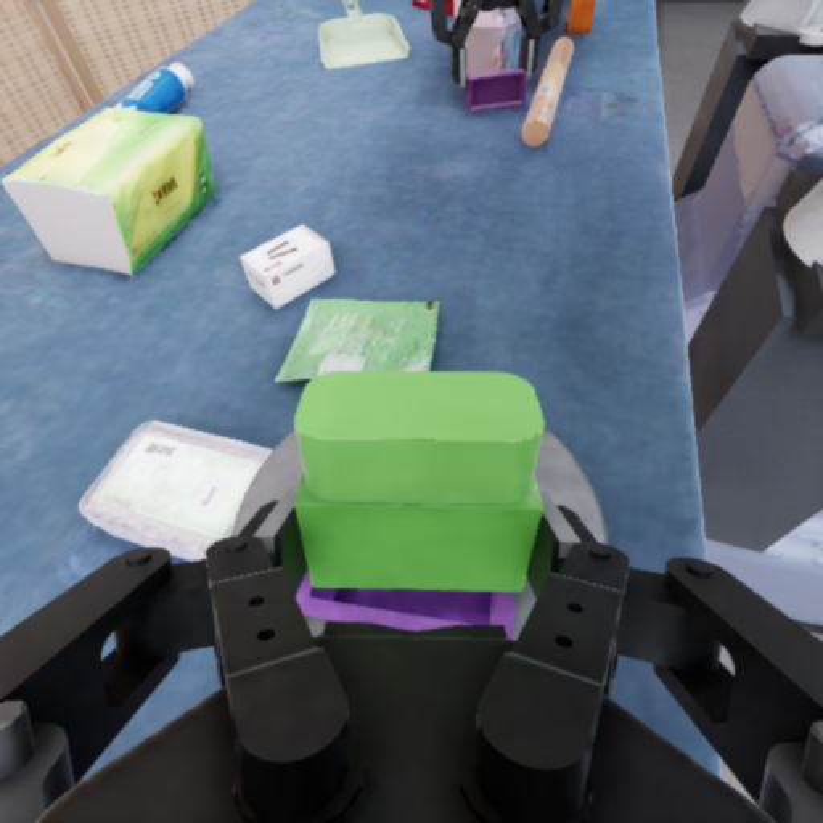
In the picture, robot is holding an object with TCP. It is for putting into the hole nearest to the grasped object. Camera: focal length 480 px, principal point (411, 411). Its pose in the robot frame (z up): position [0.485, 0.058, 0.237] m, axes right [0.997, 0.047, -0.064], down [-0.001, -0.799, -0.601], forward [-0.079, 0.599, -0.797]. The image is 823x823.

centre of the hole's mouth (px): (414, 524)
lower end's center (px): (418, 508)
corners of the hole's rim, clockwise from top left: (353, 444), (505, 461), (494, 628), (308, 597)
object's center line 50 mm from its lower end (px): (419, 394)
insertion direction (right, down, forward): [0.06, 0.60, 0.80]
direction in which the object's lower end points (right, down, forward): [0.00, 0.79, 0.61]
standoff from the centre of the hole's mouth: 21.7 mm
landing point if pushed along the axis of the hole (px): (421, 533)

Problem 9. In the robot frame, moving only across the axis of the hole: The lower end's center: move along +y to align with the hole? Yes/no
yes

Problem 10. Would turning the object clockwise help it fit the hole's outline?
Yes.

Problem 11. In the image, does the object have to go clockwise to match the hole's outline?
Yes.

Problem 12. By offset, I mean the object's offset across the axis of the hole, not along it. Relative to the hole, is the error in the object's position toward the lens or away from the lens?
Toward the lens

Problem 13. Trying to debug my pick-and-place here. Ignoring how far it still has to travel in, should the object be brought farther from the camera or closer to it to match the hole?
Farther

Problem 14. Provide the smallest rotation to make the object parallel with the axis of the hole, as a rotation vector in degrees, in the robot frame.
[15, -3, 0]

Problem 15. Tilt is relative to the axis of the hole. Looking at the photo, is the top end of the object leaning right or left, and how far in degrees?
Right, 5°

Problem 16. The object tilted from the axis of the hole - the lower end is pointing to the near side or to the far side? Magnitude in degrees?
near side, 15°

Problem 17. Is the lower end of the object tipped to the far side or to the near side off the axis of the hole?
near side

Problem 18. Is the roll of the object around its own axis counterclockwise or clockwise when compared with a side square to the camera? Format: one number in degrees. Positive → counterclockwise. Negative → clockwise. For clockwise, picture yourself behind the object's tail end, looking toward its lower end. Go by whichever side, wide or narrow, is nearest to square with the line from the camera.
-1

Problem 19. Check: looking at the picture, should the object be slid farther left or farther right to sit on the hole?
Farther left

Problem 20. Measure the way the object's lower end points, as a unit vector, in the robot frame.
[-0.05, -0.26, -0.96]
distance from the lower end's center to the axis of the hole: 4.6 mm
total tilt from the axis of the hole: 16°
